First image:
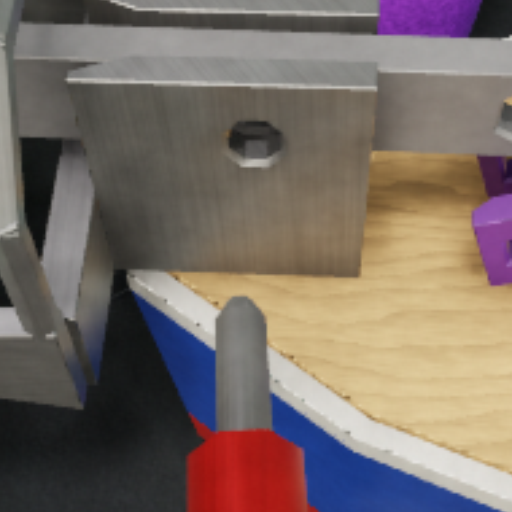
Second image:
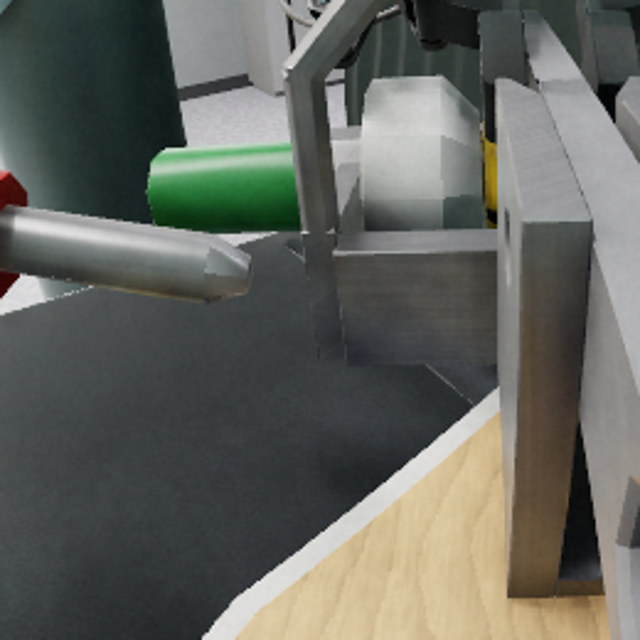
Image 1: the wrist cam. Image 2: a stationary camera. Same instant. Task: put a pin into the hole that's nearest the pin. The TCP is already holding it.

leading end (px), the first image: (240, 304)
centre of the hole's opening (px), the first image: (254, 144)
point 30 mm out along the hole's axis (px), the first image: (241, 291)
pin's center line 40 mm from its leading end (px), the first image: (247, 503)
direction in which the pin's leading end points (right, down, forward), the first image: [-0.04, -0.79, 0.61]
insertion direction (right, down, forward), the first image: [0.06, -0.91, 0.41]
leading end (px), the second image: (250, 275)
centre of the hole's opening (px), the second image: (508, 254)
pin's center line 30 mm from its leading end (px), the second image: (26, 241)
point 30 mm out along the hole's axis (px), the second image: (254, 259)
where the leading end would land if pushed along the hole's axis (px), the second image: (508, 270)
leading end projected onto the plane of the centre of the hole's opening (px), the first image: (253, 153)
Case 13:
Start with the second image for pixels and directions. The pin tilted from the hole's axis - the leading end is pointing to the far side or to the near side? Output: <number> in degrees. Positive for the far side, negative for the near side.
12.2
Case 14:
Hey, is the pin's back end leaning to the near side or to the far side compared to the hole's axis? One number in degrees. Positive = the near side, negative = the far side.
12.2
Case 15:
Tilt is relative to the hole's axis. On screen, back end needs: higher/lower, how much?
Lower, 9.0°
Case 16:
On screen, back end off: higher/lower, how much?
Higher, 9.0°
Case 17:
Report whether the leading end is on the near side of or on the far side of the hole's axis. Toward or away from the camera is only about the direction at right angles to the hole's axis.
far side
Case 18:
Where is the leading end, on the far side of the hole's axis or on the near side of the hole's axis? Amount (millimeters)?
far side, 1.3 mm
